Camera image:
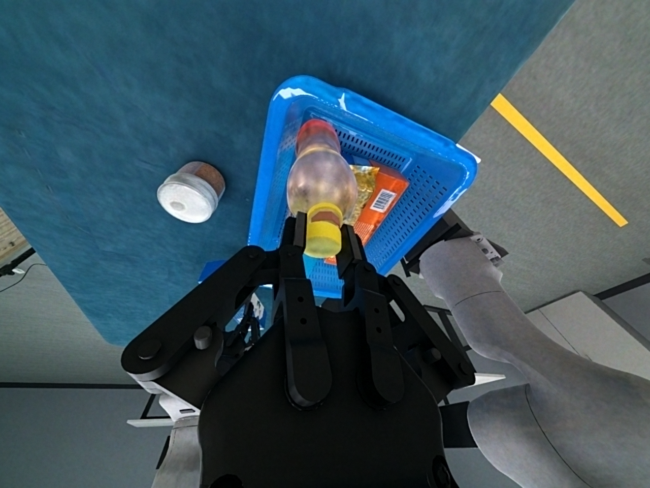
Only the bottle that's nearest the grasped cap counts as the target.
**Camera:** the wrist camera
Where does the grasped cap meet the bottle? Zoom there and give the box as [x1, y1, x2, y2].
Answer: [260, 170, 360, 270]
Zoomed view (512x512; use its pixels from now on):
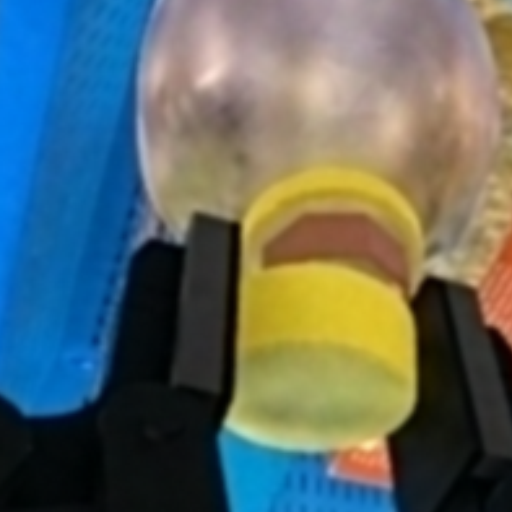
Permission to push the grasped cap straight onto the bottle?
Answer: No. Tilt the grasped cap's rear end 5.4° right and 12.7° toward the camera, pivoting on its leading end. Shift the grasped cap 4 mm right and 4 mm away from the camera. Then push it straight on.
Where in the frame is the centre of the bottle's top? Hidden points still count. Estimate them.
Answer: (335, 310)
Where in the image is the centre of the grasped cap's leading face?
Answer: (312, 323)
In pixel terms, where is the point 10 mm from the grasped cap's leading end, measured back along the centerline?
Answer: (310, 381)
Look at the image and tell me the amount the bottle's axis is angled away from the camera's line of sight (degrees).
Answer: 40.7°
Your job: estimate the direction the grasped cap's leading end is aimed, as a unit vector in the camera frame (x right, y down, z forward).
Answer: [0.02, -0.84, 0.54]
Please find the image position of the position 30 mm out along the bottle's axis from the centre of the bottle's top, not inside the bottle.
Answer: (350, 459)
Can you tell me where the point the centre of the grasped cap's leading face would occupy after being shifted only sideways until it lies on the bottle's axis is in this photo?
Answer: (338, 340)
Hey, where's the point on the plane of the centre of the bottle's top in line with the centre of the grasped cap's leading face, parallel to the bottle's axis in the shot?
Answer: (310, 293)
